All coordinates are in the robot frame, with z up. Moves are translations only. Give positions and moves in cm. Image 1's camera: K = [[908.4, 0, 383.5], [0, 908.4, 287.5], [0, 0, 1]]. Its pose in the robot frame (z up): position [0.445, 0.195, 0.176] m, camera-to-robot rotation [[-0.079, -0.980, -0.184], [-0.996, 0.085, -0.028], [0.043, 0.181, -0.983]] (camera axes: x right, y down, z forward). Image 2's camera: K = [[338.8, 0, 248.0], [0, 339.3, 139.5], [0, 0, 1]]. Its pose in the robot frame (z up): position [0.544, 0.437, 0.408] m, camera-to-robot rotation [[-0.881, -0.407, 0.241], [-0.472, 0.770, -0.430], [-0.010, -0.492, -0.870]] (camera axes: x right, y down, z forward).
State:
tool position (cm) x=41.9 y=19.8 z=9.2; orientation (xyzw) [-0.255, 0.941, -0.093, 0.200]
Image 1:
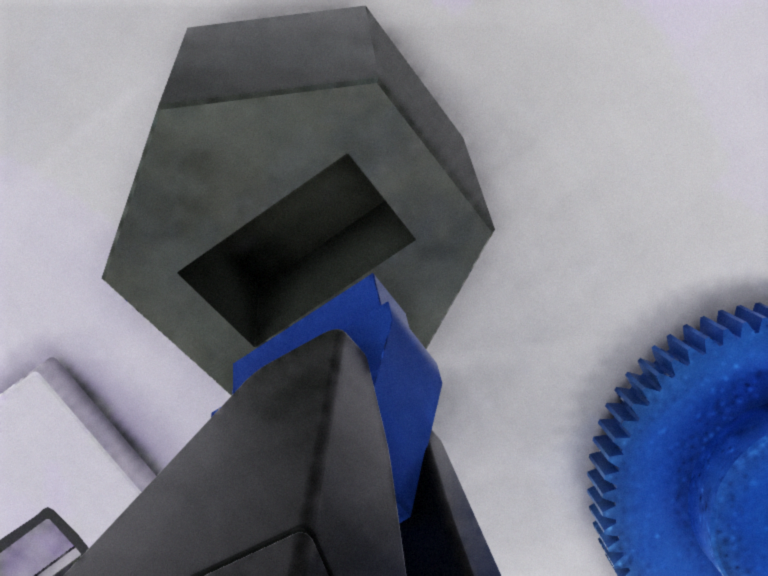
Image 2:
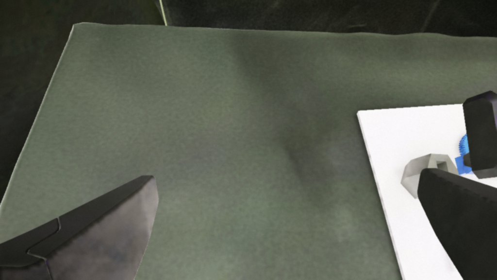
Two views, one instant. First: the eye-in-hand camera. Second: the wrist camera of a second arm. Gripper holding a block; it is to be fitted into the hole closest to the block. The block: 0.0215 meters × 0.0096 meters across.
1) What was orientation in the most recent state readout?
[-0.255, 0.941, -0.093, 0.200]

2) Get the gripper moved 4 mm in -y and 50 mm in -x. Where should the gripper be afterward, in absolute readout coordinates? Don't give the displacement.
x=36.9 y=19.4 z=9.2
